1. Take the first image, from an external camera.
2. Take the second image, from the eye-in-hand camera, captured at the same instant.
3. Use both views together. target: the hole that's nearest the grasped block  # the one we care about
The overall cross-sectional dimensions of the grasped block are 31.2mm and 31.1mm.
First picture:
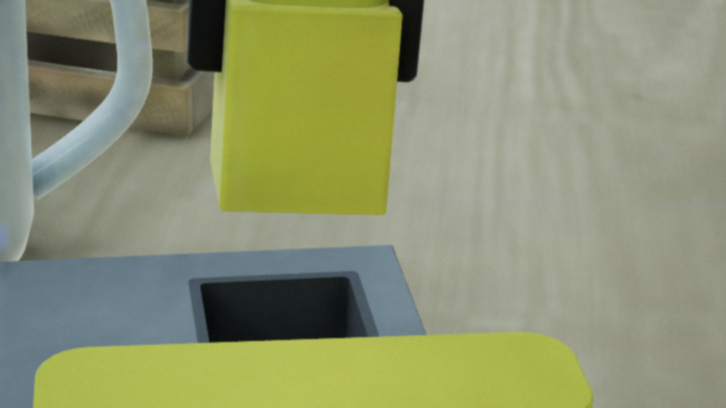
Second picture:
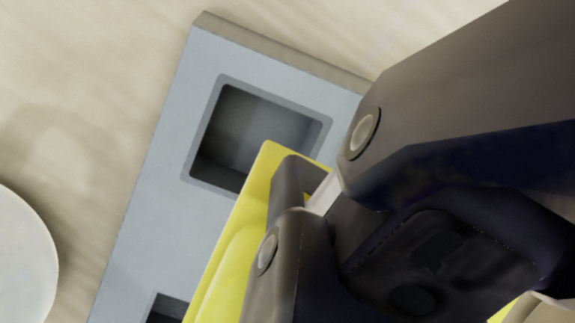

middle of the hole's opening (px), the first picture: (283, 317)
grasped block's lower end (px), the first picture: (295, 186)
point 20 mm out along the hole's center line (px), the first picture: (285, 231)
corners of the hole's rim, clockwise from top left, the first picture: (199, 283), (348, 276), (373, 353), (212, 362)
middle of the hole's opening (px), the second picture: (255, 149)
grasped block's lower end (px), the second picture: (297, 218)
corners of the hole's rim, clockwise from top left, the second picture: (224, 82), (324, 122), (283, 210), (187, 175)
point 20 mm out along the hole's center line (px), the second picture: (253, 175)
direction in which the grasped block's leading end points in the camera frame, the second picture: [0.06, -0.28, 0.96]
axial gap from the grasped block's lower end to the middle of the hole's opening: 36.1 mm
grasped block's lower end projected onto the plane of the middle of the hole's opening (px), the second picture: (291, 163)
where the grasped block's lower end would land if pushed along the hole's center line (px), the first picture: (291, 347)

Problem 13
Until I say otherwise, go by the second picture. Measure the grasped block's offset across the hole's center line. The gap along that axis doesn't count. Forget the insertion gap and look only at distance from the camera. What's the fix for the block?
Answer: Move it toward the camera.

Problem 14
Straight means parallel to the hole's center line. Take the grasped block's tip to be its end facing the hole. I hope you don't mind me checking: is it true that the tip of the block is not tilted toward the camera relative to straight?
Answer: Yes

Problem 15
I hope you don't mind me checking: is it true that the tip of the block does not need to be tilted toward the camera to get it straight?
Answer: No

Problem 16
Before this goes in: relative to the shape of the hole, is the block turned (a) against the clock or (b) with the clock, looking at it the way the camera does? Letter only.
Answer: b

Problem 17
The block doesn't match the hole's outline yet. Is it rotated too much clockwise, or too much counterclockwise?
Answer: It's rotated too much clockwise.

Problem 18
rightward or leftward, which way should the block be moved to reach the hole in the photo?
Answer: leftward

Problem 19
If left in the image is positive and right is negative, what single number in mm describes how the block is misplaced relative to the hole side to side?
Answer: -11.3 mm
